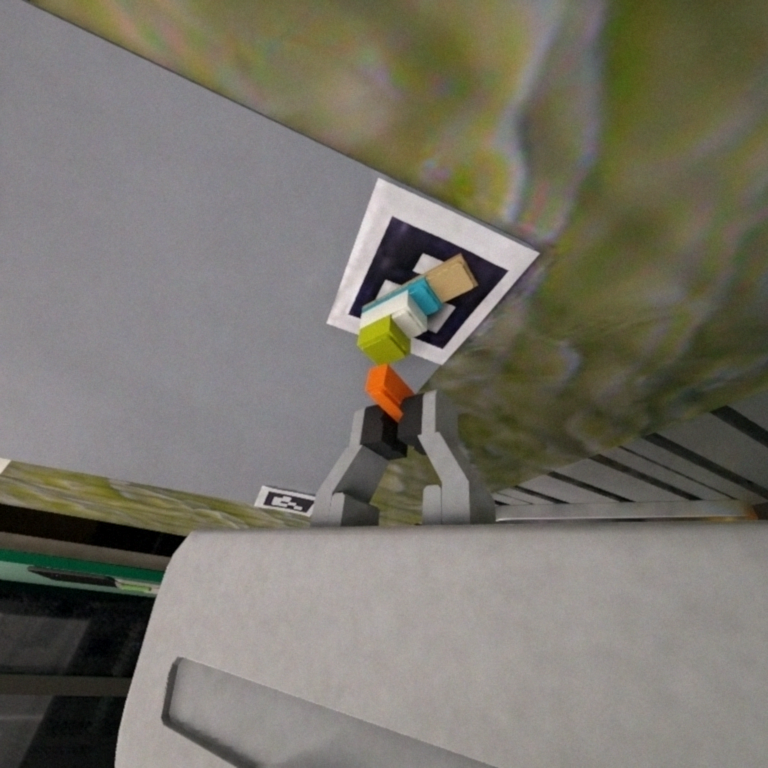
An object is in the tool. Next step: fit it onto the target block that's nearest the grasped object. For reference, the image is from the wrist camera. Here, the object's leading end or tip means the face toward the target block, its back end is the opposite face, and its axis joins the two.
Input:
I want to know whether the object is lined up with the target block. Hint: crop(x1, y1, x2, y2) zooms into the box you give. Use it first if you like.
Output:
crop(340, 310, 470, 440)
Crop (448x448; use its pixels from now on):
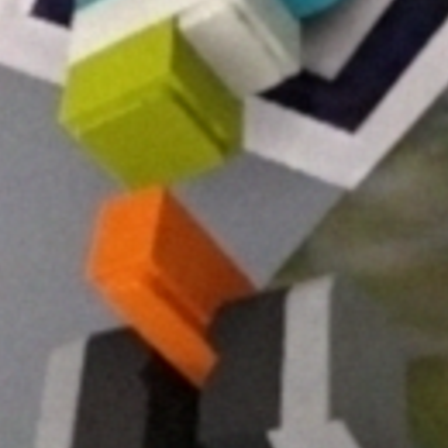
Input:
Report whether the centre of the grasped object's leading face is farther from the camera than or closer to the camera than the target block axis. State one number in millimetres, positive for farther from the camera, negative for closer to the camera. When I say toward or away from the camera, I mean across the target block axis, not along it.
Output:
4
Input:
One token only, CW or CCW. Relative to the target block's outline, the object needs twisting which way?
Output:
CCW
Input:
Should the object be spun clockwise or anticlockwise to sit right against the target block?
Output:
anticlockwise
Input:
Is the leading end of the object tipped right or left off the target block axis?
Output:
Right
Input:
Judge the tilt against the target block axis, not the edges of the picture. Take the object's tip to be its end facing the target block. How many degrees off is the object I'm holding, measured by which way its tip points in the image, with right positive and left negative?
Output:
5°
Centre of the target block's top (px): (151, 149)
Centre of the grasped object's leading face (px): (211, 276)
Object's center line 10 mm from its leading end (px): (200, 352)
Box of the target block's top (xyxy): [68, 90, 232, 201]
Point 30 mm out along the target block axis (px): (132, 365)
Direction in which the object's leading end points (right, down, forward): [0.15, -0.80, 0.59]
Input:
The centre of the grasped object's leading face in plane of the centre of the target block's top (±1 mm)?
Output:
No
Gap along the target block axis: 15 mm
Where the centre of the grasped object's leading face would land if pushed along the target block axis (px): (215, 176)
